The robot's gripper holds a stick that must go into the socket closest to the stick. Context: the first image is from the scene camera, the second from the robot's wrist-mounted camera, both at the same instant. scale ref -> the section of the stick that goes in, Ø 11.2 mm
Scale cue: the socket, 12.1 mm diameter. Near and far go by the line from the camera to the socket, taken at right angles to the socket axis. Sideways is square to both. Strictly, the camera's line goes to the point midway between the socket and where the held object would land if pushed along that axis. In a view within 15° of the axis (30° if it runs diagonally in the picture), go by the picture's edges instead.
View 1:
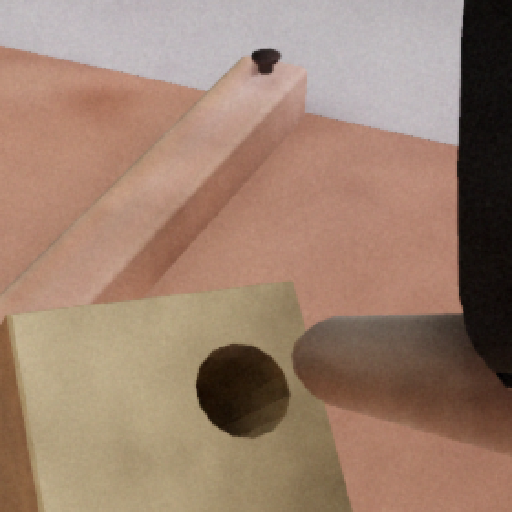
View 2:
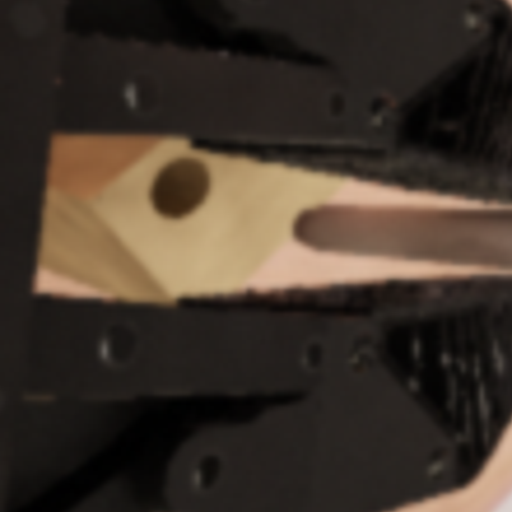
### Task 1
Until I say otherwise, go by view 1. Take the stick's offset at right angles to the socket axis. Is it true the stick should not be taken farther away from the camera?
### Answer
No
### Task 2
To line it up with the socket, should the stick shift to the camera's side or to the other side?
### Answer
the other side
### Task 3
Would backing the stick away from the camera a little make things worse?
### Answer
No
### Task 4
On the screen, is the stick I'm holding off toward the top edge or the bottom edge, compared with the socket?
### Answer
bottom
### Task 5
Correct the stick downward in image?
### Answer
No
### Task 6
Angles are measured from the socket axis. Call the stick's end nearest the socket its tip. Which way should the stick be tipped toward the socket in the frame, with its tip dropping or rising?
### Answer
dropping
